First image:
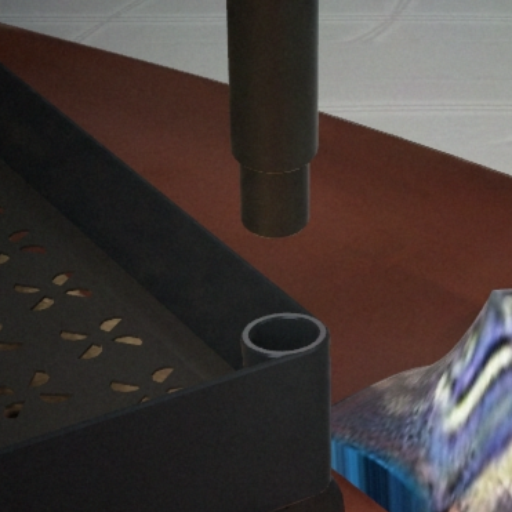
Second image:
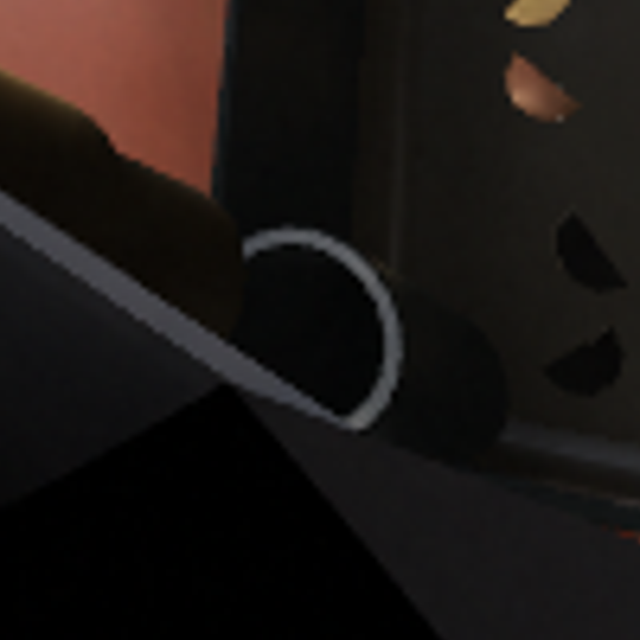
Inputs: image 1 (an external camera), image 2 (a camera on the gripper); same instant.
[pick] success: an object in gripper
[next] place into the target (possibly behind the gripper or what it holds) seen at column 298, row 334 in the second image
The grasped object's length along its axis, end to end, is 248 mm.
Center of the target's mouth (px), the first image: [284, 333]
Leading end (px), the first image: [275, 219]
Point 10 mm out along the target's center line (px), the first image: [281, 290]
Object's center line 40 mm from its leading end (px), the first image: [273, 47]
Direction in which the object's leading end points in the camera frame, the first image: [-0.04, 0.76, 0.65]
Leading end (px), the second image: [172, 277]
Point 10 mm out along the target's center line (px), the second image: [253, 316]
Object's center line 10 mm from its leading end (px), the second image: [93, 242]
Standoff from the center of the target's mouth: 26 mm
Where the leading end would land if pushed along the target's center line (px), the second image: [298, 328]
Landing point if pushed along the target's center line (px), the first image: [282, 334]

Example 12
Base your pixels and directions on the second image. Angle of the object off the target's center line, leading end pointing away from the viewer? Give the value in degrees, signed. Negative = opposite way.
-11.6

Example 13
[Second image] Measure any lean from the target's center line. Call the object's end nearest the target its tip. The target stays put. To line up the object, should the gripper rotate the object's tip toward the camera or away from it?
Rotate the tip 11.6° away from the camera.

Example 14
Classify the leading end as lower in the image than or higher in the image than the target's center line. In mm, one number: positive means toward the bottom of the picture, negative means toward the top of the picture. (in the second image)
0
